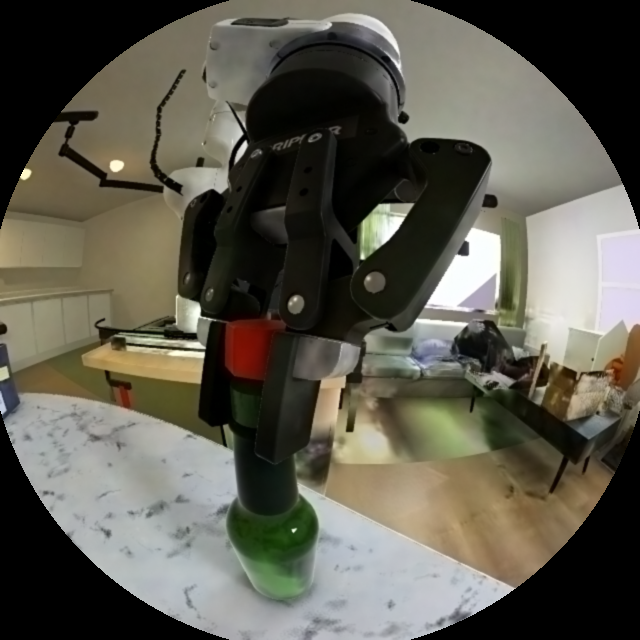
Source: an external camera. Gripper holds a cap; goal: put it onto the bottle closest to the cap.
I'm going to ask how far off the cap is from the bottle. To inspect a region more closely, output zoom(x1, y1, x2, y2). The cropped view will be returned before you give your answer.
zoom(220, 300, 320, 400)
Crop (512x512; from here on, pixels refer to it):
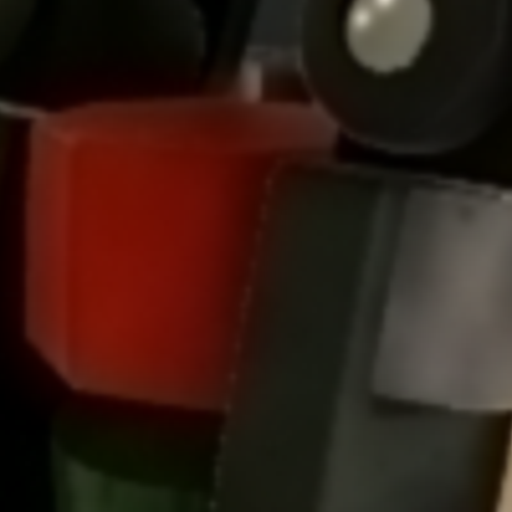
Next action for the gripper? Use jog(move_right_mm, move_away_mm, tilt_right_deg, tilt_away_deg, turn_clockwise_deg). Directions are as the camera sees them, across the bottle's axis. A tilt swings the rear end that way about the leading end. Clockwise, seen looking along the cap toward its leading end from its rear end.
jog(-0.9, -2.0, 0, 0, 0)
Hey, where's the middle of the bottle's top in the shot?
(204, 420)
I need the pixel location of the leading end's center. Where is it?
(216, 341)
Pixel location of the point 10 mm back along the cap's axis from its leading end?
(216, 190)
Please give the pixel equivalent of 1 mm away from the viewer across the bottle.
6.1
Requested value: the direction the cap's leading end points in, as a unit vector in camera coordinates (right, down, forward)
[-0.06, 0.99, 0.12]
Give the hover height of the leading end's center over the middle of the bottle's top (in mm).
5
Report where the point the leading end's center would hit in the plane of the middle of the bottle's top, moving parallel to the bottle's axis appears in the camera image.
(217, 408)
